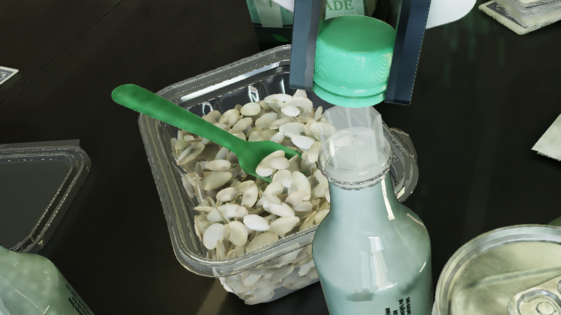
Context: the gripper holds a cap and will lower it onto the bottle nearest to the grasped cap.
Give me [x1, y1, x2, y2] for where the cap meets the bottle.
[240, 0, 420, 180]
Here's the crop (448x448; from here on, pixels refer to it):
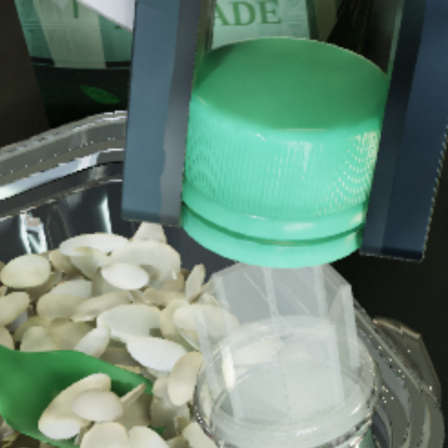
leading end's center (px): [273, 211]
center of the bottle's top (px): [271, 298]
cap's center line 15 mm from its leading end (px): [287, 105]
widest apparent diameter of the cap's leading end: 199 px
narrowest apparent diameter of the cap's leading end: 108 px
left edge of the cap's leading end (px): [174, 209]
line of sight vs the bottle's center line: 51 degrees
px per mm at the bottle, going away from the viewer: 4.7
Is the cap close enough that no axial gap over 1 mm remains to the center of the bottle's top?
no
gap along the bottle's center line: 14.1 mm
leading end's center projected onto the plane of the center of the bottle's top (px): [287, 297]
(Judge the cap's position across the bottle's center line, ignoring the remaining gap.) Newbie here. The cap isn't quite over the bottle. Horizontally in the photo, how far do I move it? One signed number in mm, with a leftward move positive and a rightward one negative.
+2.2 mm
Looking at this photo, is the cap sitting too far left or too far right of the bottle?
It's sitting too far right.
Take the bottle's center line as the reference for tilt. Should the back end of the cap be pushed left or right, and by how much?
Left, 14°
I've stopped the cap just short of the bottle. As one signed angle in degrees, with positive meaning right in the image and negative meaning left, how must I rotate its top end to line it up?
-14°
